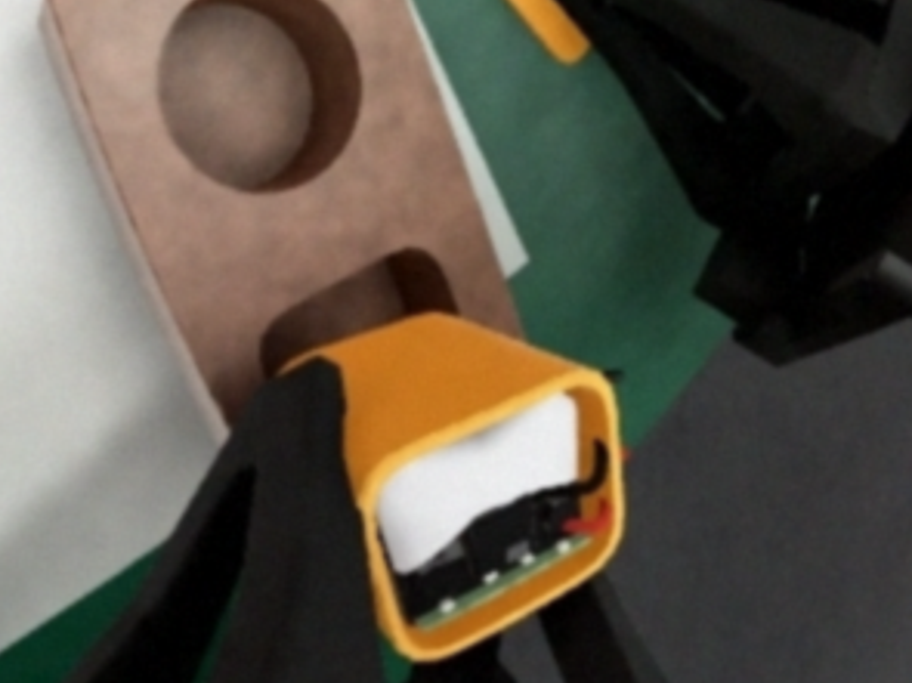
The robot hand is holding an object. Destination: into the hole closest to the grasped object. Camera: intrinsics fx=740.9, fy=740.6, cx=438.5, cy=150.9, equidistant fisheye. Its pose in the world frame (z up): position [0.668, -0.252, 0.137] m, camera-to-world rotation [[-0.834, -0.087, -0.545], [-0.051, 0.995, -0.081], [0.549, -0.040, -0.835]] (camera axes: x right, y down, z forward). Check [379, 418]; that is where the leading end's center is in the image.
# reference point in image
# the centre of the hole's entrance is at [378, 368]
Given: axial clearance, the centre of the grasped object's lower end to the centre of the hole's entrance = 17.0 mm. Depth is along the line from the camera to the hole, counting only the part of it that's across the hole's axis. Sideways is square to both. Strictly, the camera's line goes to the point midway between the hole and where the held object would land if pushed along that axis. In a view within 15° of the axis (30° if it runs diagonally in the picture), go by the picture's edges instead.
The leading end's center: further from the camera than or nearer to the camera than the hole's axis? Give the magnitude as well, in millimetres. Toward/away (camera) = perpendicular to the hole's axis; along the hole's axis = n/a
Nearer, 6.5 mm
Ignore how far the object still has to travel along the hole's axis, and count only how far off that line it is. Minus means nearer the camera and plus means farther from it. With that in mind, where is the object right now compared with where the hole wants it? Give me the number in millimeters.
-6.5 mm
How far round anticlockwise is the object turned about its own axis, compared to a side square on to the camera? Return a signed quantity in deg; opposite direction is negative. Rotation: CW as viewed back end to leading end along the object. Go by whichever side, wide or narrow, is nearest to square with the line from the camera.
-32
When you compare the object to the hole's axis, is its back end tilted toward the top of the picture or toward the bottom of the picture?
Down
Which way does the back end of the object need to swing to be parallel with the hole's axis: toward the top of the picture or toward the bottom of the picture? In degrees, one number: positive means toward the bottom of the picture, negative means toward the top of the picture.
-7
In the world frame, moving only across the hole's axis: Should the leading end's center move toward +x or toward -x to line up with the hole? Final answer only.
-x
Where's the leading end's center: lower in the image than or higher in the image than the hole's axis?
Lower
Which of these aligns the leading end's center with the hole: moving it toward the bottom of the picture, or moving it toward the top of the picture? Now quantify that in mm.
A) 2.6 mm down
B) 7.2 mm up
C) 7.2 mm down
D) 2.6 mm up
B
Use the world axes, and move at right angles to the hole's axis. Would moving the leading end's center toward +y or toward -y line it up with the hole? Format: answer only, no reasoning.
-y
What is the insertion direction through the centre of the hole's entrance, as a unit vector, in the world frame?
[0.00, 0.00, -1.00]
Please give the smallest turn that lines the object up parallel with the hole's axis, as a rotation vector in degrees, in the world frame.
[6, -3, 0]
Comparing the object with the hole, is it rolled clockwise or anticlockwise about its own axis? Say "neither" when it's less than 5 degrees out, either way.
Clockwise
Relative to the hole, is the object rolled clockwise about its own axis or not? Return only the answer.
Yes
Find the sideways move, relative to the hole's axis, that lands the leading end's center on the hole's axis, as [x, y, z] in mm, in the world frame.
[-9.1, -3.4, 0.0]
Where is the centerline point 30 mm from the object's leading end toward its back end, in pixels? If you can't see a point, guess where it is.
[491, 509]
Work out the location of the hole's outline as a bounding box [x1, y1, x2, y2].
[260, 249, 479, 487]
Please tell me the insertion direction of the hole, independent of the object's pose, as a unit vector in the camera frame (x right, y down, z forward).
[-0.55, 0.04, 0.83]
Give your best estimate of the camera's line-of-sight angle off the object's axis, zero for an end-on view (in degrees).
35 degrees
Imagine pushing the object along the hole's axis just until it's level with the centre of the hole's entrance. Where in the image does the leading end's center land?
[330, 391]
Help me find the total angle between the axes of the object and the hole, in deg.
7 degrees
